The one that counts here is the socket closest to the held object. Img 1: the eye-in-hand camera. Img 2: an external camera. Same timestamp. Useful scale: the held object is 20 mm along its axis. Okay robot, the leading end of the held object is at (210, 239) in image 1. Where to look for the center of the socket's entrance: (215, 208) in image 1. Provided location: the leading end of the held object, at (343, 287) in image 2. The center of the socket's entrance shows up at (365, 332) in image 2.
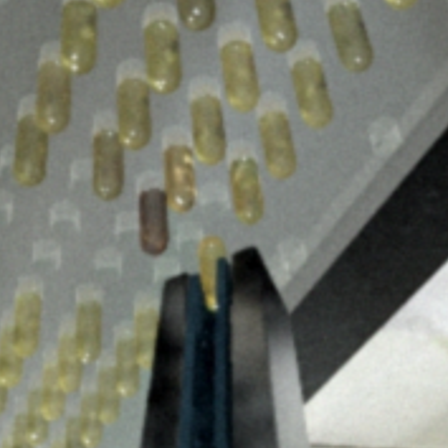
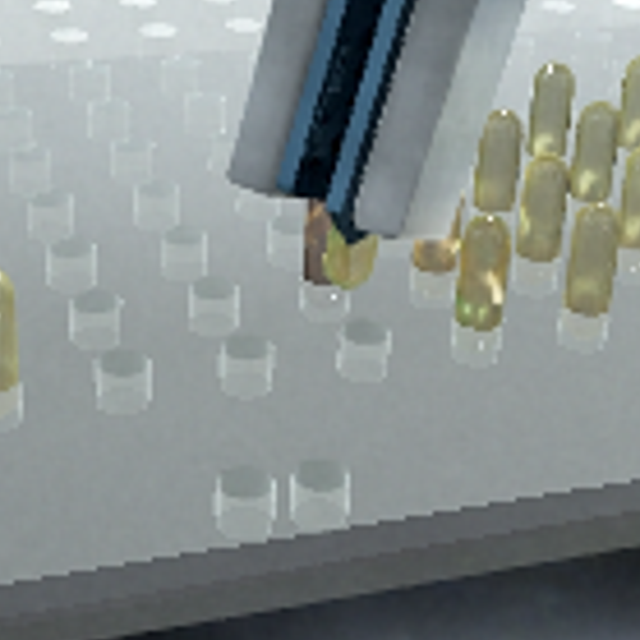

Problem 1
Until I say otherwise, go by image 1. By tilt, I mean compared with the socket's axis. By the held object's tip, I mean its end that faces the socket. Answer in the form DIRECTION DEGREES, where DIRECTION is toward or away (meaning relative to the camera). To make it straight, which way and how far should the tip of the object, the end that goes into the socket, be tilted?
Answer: toward 9.1
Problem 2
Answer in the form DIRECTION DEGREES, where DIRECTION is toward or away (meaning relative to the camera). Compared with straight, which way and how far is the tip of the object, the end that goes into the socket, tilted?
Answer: away 9.1
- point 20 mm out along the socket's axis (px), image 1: (224, 285)
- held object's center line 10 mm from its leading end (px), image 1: (214, 273)
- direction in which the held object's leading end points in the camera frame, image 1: [-0.15, -0.55, 0.82]
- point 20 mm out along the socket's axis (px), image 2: (375, 186)
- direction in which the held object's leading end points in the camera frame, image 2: [-0.19, 0.88, 0.44]
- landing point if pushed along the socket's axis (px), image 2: (340, 332)
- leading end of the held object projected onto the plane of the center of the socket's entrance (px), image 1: (207, 216)
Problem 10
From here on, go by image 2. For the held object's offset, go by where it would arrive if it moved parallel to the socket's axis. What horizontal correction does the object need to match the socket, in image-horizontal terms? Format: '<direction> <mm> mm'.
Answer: right 3.0 mm
